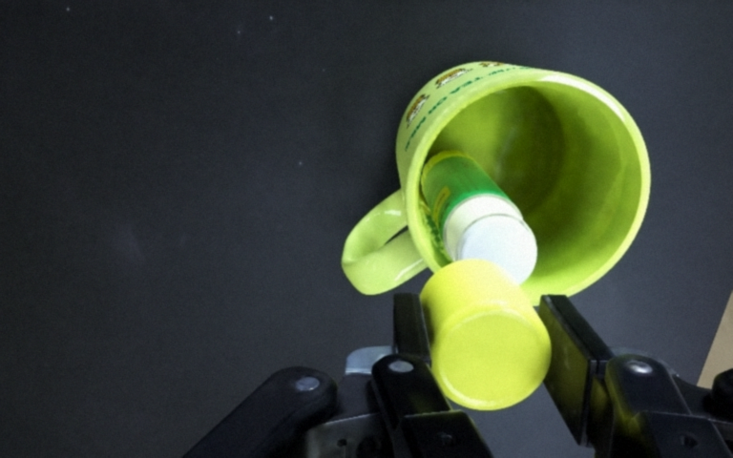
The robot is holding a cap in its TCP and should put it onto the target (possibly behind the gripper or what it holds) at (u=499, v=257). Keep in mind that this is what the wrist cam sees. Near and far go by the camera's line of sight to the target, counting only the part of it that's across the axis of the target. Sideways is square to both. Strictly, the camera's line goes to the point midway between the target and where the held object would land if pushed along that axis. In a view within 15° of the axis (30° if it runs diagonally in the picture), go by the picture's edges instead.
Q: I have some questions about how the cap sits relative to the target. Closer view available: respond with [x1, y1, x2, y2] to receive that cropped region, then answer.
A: [340, 180, 610, 450]
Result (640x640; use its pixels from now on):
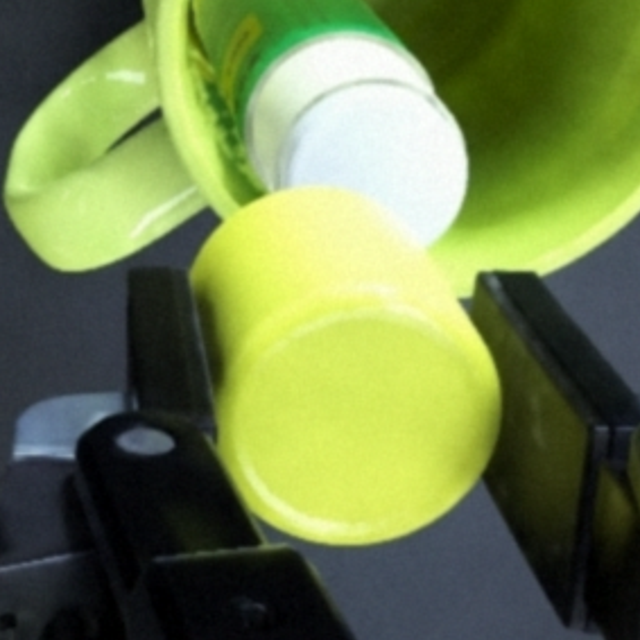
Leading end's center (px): x=309, y=304
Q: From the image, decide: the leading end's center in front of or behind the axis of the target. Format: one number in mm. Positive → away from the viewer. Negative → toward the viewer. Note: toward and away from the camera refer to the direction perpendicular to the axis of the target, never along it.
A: 0.4
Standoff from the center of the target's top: 22.8 mm
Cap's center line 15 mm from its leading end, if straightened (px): x=331, y=362
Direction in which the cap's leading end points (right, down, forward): [-0.01, -0.29, 0.96]
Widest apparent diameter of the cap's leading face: 253 px
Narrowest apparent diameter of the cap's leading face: 228 px
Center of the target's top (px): x=377, y=183
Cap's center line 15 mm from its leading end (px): x=332, y=359
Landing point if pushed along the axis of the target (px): x=281, y=232
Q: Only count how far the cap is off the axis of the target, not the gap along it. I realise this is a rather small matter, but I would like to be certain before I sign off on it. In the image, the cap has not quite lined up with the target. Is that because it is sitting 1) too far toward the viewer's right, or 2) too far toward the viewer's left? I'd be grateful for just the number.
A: 2
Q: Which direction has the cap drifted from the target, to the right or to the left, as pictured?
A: It has drifted to the left.
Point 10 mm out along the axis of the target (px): x=394, y=211
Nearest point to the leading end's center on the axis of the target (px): x=417, y=250
